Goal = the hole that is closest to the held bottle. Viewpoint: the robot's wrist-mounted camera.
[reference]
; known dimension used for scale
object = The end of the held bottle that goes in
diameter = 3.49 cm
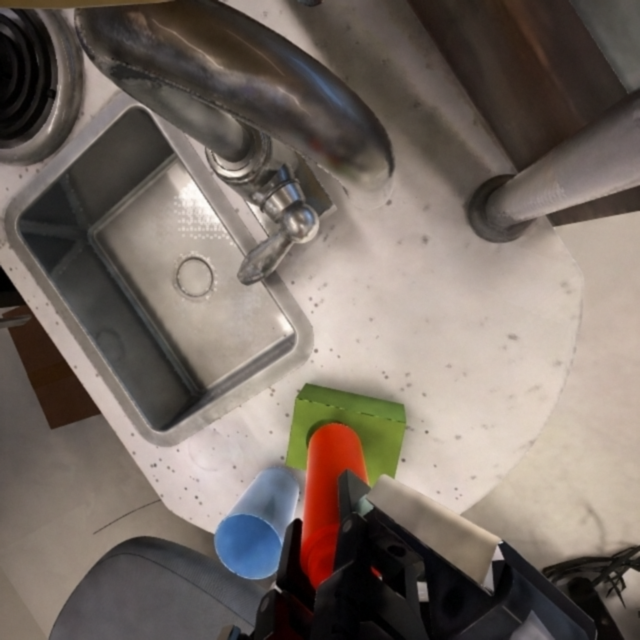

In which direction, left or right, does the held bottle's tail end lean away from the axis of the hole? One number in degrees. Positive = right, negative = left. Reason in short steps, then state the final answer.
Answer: Leading end at (334, 447)
30 mm back along its center line: (337, 473)
If it were straight, that would be at (327, 473)
The difference has a component of 9.1 px right
At about 1.78 px/mm, that's 9.1 / 1.78 = 5.1 mm
Its tail end leans asin(5.1 / 30) = 10° that way, so its leading end points left
Final answer: 10
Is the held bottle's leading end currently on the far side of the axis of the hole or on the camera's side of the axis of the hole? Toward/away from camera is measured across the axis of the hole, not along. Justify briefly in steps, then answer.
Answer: Leading end at (334, 447), hole at (330, 443)
Gap along the axis ≈ 16.6 mm
Pushed straight in, it lands at (338, 435)
Its miss has a component of 9.4 px towards the camera
Scale that way ≈ 1.32 px/mm
Offset = 9.4 / 1.32 = 7.1 mm
Final answer: Camera's side
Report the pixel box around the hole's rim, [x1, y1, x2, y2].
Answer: [306, 418, 355, 466]
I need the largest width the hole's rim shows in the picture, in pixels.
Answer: 51
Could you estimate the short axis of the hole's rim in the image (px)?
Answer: 46
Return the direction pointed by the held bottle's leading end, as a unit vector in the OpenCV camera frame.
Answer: [0.00, -0.13, 0.99]
